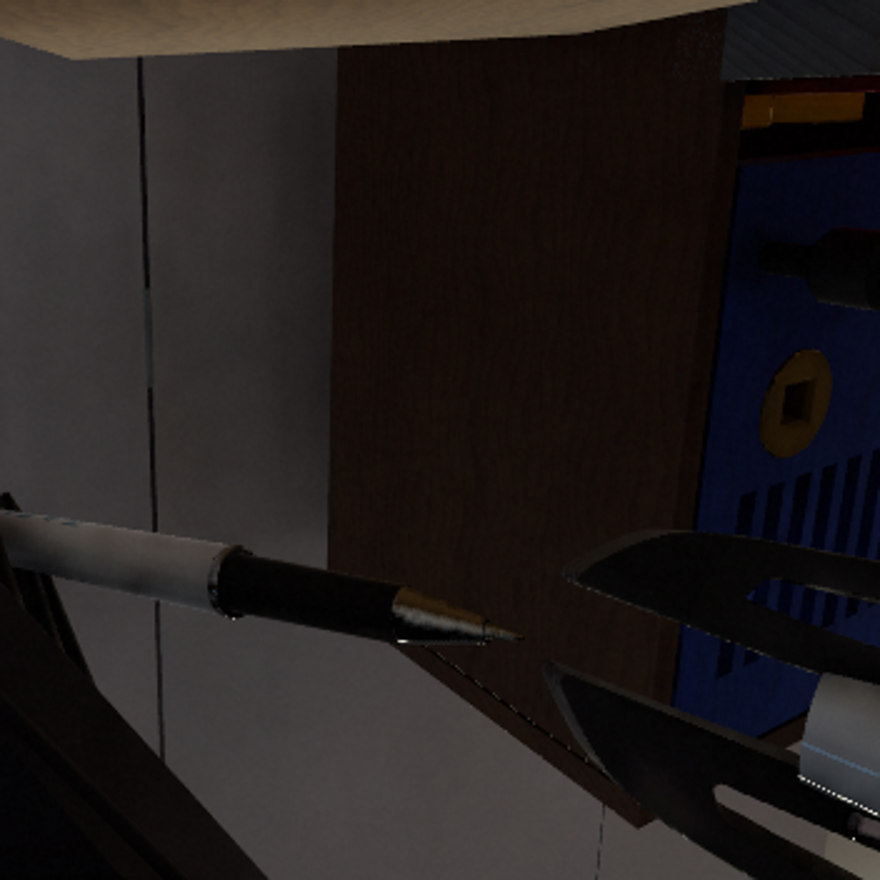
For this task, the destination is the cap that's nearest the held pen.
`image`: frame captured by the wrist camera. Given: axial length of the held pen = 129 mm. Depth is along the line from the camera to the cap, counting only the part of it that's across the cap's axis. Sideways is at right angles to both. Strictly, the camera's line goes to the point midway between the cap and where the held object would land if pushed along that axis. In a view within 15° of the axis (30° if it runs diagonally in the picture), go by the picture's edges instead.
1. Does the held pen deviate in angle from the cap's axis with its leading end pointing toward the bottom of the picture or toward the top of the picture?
up
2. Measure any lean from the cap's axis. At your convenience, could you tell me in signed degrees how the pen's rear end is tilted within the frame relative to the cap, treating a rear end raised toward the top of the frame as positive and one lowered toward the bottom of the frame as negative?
-12°
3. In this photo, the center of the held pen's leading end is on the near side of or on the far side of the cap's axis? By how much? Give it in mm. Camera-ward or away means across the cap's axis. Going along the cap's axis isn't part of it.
far side, 4.1 mm
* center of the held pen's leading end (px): (524, 638)
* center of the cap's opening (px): (817, 725)
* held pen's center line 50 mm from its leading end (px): (160, 567)
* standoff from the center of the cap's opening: 23.1 mm
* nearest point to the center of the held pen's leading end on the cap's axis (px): (516, 607)
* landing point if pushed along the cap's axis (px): (818, 760)
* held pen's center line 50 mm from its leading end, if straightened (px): (174, 493)
